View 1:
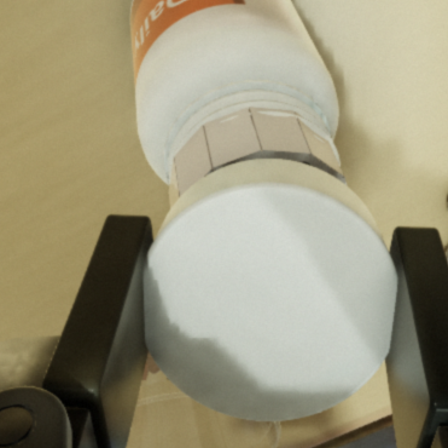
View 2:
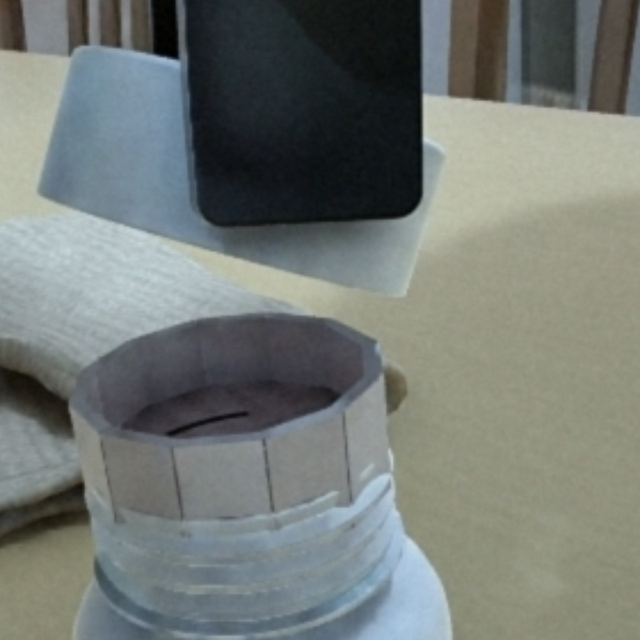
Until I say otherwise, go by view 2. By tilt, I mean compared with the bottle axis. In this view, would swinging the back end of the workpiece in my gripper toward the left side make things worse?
No
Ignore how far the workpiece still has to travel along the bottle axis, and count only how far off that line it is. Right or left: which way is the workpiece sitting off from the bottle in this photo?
right
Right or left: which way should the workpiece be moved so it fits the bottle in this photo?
left
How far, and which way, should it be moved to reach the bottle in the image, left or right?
2 mm left
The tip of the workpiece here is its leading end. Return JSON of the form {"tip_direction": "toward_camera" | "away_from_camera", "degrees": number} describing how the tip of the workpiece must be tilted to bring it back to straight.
{"tip_direction": "away_from_camera", "degrees": 15}
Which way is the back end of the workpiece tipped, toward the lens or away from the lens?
Away from the lens
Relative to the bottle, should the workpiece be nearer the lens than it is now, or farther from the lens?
Nearer
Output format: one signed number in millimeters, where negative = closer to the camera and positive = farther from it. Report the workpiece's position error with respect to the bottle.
2
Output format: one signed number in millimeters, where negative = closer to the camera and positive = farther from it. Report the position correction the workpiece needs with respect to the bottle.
-2
